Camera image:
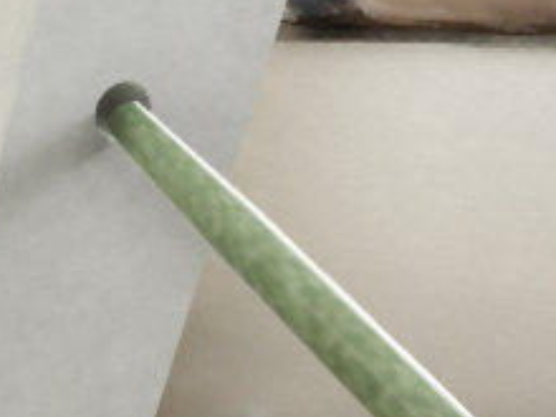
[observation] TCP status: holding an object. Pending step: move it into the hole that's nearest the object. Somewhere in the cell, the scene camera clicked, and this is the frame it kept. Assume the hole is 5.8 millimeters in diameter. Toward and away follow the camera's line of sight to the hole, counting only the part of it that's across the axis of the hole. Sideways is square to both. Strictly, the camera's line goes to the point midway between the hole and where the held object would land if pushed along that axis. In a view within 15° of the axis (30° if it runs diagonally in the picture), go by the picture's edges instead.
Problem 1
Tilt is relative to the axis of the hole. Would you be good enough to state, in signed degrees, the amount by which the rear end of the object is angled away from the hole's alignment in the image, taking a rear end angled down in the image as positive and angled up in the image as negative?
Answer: +7°
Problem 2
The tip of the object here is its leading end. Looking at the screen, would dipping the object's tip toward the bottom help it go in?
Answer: Yes
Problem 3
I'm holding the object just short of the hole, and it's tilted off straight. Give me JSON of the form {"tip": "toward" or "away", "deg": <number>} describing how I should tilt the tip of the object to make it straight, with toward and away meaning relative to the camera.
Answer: {"tip": "away", "deg": 7}
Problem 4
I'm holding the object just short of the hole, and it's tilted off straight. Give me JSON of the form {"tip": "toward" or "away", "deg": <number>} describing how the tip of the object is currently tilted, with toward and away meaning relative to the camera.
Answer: {"tip": "toward", "deg": 7}
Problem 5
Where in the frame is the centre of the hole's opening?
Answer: [122, 111]
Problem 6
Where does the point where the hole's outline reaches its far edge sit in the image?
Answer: [144, 126]
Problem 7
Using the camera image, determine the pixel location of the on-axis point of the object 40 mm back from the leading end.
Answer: [366, 360]
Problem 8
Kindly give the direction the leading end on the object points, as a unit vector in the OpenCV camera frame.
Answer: [-0.39, -0.55, 0.74]
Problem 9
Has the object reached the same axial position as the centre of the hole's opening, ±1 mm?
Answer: yes
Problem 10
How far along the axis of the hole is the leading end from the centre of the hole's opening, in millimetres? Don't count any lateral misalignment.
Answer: 0.3 mm
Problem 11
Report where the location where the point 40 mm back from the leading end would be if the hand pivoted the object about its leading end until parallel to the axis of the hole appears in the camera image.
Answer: [370, 288]
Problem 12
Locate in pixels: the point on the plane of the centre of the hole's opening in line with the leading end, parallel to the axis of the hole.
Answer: [120, 114]
